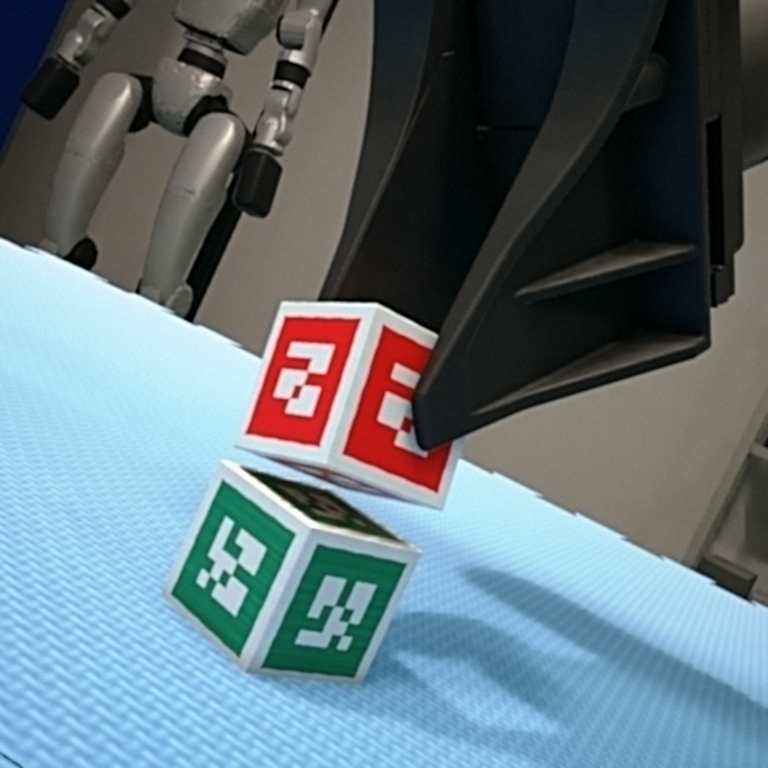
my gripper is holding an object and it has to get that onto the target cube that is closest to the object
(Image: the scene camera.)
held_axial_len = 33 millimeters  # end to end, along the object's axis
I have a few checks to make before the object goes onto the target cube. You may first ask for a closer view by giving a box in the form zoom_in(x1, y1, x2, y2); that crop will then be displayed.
zoom_in(210, 280, 580, 650)
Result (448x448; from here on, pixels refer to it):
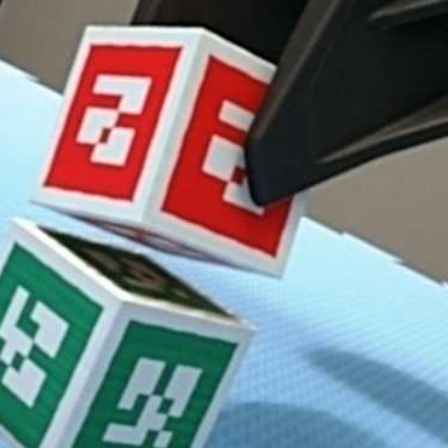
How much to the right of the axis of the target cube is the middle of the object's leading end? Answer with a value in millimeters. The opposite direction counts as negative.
0.5
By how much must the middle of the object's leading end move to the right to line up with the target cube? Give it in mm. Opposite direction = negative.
-0.5
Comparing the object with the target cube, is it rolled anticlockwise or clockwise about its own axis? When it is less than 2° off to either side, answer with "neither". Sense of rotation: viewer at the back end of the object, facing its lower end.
Clockwise
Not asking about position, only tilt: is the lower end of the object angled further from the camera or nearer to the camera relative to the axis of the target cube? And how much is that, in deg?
Nearer, 14°
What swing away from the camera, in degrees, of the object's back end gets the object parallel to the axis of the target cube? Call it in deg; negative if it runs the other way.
-14
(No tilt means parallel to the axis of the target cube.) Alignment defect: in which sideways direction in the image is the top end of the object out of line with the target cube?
Left
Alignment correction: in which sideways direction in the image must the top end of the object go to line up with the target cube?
Right
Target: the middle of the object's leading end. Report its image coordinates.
(153, 241)
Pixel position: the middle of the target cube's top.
(135, 273)
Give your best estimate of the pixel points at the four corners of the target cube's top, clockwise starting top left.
(11, 216), (145, 251), (259, 329), (124, 298)
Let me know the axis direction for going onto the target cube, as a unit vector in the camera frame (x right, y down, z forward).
[-0.42, 0.91, 0.07]
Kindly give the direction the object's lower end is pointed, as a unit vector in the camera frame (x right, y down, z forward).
[-0.30, 0.94, -0.17]
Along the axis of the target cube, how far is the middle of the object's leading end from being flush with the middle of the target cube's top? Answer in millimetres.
6.2 mm
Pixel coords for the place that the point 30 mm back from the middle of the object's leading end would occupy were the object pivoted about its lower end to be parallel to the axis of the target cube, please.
(226, 81)
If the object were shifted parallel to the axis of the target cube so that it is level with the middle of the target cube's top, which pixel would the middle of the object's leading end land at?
(138, 273)
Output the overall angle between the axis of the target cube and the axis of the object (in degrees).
15°
